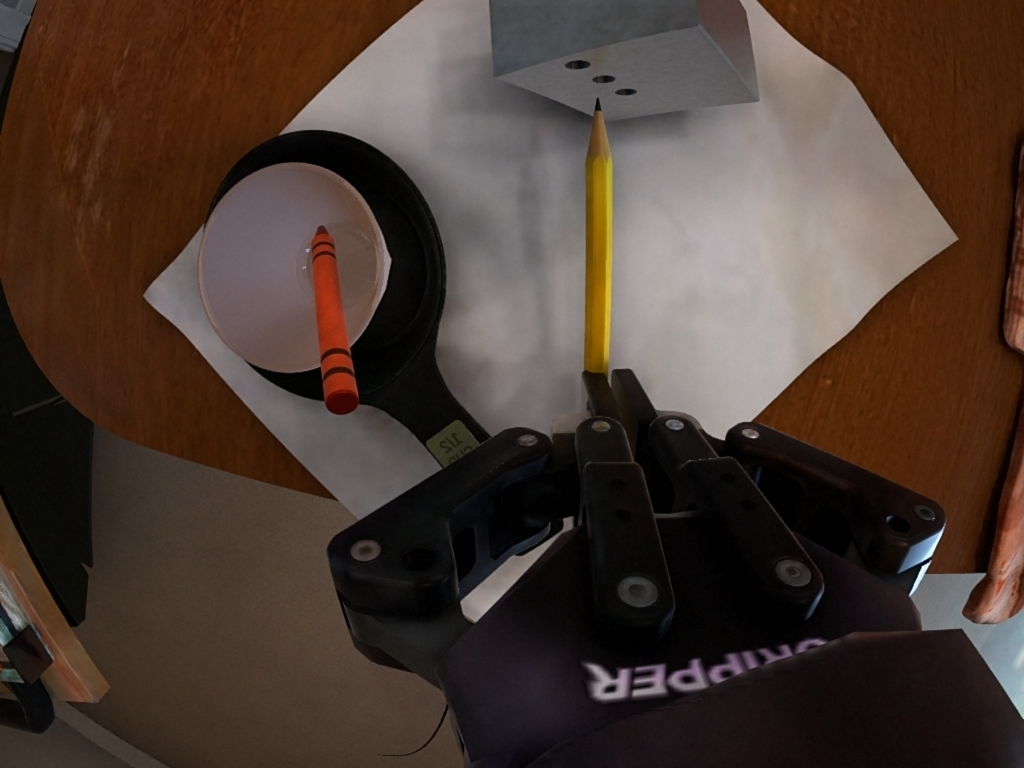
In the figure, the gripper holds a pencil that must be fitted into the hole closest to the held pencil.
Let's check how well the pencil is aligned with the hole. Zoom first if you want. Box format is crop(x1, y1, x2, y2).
crop(490, 20, 670, 200)
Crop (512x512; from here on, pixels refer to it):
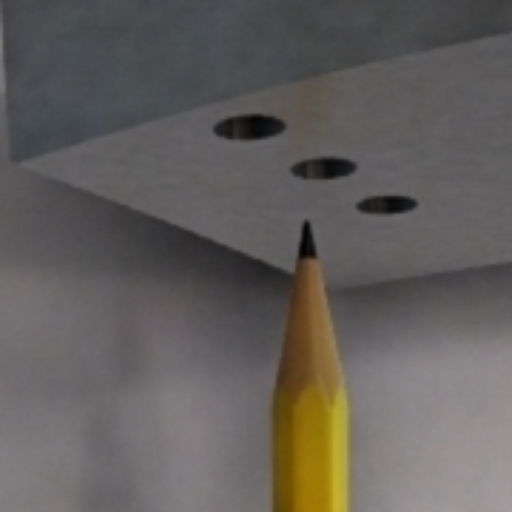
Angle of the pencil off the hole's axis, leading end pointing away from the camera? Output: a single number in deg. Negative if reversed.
-7
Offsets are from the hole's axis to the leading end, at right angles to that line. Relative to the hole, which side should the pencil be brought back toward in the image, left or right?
Right
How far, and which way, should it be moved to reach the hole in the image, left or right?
2.2 mm right
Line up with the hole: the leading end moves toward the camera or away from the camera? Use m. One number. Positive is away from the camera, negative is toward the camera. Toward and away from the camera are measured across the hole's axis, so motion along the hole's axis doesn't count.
-0.0028
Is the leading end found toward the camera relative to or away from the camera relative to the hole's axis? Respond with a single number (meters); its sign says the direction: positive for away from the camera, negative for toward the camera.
+0.0028
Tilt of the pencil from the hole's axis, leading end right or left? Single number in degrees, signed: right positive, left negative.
+4
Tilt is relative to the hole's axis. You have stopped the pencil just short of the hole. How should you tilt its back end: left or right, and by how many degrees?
Right, 4°
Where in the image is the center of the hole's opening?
(323, 168)
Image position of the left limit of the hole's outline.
(289, 170)
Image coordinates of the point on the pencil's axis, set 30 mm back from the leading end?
(309, 502)
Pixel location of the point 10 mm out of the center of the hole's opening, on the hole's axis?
(332, 259)
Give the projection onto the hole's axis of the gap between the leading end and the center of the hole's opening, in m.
0.0046 m
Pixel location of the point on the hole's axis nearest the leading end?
(327, 210)
